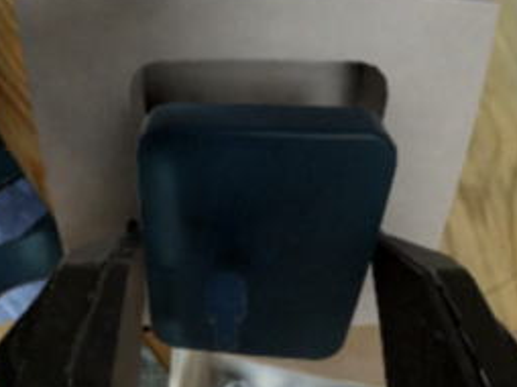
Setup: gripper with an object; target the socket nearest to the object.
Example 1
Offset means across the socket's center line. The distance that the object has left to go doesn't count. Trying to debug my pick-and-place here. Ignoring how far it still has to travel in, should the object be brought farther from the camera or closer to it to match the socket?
Closer
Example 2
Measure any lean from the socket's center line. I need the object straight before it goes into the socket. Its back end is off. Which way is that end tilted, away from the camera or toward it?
Toward the camera.
